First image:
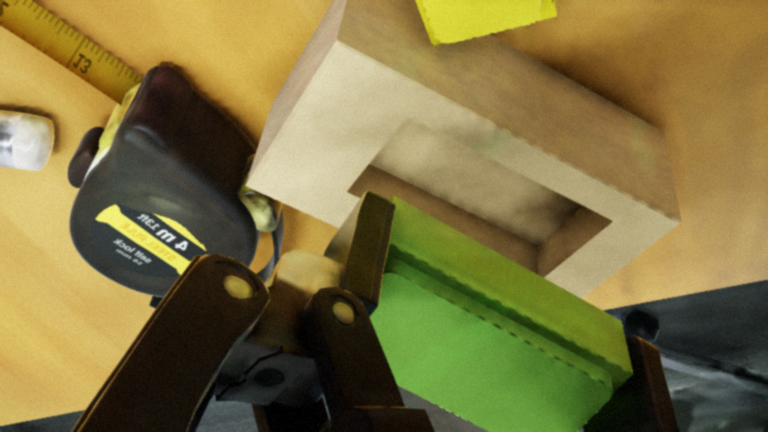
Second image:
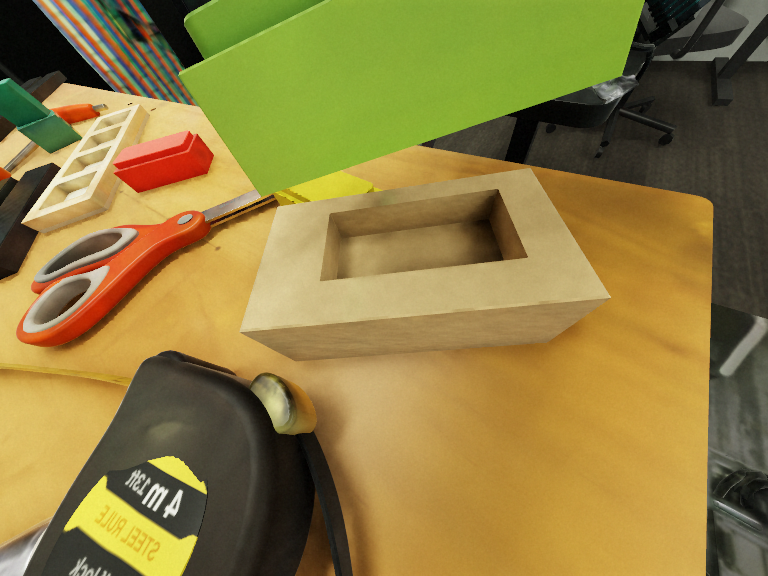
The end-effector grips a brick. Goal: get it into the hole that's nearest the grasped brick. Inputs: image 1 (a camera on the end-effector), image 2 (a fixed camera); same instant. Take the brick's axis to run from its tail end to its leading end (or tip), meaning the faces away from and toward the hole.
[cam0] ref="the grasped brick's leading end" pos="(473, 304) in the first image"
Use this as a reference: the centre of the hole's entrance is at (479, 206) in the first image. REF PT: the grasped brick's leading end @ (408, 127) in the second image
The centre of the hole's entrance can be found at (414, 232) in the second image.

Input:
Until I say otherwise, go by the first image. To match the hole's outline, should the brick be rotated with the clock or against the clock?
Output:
with
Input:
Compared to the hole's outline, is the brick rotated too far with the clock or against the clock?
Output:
against
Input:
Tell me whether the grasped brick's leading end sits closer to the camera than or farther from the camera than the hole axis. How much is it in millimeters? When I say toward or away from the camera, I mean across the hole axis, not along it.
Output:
0 mm
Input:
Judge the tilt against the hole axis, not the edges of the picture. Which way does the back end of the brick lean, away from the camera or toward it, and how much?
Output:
Toward the camera, 16.0 degrees.
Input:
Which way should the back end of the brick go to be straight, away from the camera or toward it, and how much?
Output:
Away from the camera, 16.0 degrees.
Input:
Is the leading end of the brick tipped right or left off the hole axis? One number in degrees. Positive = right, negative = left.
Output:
-0.8
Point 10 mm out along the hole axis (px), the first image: (477, 233)
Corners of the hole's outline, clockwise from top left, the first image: (406, 115), (613, 221), (539, 282), (346, 192)
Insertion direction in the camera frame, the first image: [0.11, -0.72, 0.68]
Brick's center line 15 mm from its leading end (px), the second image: (390, 33)
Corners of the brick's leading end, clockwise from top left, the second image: (300, 153), (529, 70), (624, 77), (261, 197)
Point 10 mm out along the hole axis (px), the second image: (413, 209)
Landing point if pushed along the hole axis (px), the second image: (413, 233)
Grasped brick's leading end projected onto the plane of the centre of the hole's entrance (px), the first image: (477, 206)
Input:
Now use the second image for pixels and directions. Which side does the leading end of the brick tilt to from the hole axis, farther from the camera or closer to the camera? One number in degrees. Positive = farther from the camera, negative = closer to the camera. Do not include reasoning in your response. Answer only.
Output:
-13.6
